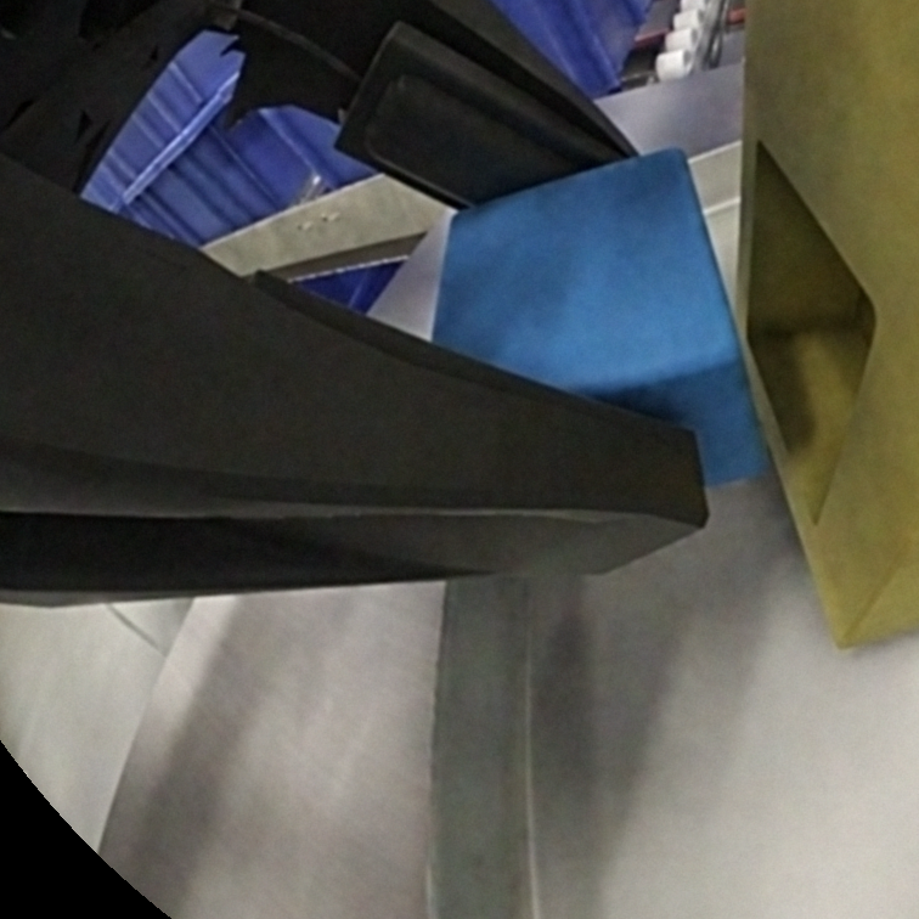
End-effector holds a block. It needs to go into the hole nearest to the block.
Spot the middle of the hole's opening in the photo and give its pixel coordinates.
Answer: (789, 329)
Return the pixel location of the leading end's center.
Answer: (729, 312)
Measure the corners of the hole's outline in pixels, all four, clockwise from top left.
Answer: (756, 135), (879, 313), (815, 530), (745, 336)
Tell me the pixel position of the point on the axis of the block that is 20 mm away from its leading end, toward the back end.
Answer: (596, 347)
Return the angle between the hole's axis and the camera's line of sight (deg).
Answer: 73.2
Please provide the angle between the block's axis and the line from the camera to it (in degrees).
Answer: 89.2
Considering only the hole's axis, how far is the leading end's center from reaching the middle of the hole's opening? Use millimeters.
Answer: 7.6 mm
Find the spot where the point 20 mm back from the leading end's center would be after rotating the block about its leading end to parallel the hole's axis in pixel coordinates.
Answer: (589, 328)
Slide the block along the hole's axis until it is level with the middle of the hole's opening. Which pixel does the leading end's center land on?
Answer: (780, 305)
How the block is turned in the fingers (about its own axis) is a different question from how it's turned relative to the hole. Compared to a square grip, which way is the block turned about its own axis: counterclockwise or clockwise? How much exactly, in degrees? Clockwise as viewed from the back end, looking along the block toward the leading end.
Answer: 1.3° clockwise
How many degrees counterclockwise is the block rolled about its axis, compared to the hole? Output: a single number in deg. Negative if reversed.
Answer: -11.1
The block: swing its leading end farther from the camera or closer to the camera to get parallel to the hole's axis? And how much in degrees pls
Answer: 10.5° farther
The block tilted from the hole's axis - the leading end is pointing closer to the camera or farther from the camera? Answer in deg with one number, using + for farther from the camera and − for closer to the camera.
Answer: -10.5
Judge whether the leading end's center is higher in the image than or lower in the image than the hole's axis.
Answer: higher
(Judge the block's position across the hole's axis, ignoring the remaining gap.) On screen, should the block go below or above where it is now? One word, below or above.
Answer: below
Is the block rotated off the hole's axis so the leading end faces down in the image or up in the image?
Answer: up
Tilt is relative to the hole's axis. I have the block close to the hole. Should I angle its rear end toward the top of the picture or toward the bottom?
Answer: Top
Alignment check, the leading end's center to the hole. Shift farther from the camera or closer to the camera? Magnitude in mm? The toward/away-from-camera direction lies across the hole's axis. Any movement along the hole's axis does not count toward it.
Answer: 3.1 mm closer
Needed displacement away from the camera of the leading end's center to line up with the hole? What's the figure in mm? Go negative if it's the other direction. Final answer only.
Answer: -3.1
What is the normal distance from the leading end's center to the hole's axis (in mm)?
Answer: 4.6
